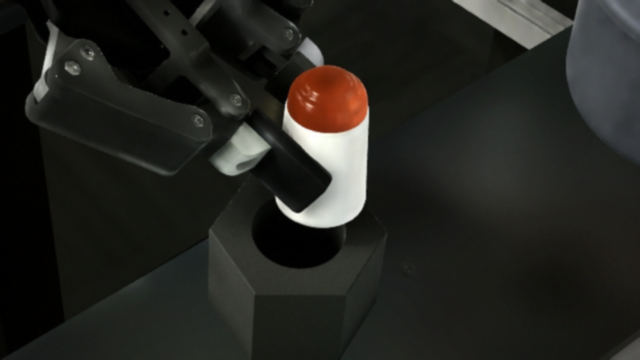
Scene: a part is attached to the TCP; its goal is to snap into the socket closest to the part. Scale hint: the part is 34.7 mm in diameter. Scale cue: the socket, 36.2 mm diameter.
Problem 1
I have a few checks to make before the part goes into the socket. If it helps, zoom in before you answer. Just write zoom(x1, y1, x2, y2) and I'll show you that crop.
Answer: zoom(170, 60, 460, 350)
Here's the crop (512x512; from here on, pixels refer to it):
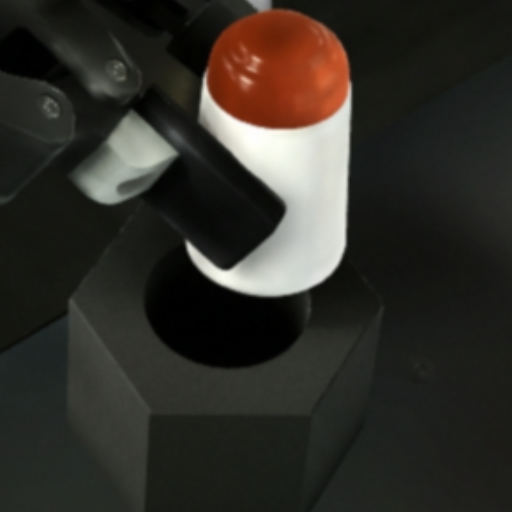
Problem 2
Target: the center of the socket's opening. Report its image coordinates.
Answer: (227, 300)
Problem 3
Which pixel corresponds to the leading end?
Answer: (264, 247)
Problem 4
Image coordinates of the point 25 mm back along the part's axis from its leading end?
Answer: (271, 160)
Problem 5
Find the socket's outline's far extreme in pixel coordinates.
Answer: (233, 234)
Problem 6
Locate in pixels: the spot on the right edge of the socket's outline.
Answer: (310, 307)
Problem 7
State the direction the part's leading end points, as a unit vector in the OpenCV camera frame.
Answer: [-0.06, 0.73, 0.68]
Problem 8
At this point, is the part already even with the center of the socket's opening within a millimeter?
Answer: No
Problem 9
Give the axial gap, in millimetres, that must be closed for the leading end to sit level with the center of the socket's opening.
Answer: 11 mm
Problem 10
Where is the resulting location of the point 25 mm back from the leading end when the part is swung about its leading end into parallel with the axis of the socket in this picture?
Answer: (271, 173)
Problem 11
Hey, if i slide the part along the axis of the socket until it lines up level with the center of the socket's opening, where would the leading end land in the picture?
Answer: (260, 277)
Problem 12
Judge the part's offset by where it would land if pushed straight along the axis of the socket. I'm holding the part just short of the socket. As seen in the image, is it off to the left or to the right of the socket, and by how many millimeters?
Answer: To the right, 7 mm
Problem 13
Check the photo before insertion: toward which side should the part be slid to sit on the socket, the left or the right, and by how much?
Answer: The left, 7 mm
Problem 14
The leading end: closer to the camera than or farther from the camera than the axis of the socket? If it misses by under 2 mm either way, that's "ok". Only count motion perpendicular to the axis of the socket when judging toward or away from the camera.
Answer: Farther
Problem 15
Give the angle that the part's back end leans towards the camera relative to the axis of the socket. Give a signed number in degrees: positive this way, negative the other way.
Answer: -8
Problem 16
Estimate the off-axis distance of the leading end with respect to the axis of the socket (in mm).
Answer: 10
